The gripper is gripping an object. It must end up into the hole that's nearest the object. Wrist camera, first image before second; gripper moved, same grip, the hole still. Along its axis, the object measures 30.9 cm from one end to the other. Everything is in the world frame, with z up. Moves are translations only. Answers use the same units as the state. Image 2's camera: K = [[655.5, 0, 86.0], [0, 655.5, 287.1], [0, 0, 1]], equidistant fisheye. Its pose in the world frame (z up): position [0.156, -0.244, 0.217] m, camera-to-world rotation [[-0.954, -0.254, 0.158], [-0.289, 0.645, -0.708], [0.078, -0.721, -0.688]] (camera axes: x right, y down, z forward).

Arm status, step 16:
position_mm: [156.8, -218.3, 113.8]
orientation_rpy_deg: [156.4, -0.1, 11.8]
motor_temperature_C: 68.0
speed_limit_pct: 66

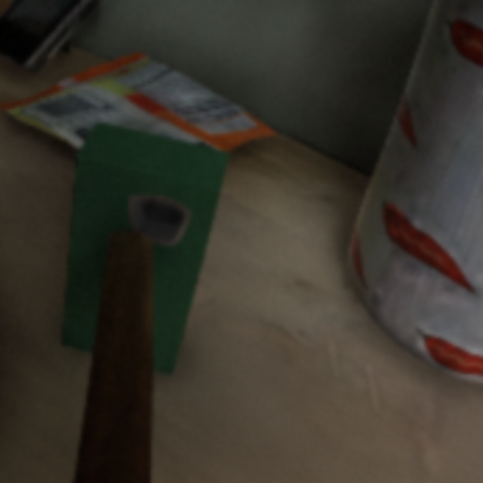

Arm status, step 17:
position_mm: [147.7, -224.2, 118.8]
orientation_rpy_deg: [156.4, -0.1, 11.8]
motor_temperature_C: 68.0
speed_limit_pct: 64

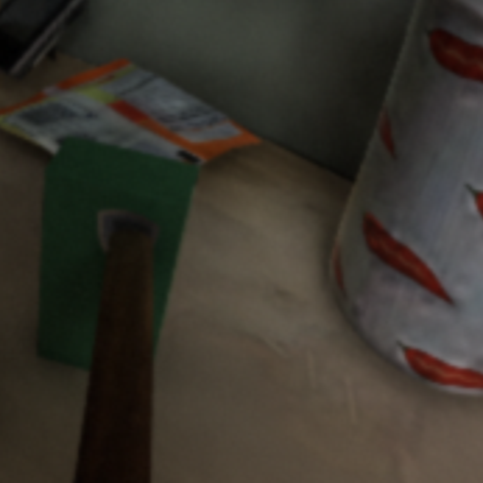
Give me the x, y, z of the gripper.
[147.7, -224.2, 118.8]
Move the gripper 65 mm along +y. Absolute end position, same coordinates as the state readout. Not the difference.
[147.7, -159.2, 118.8]
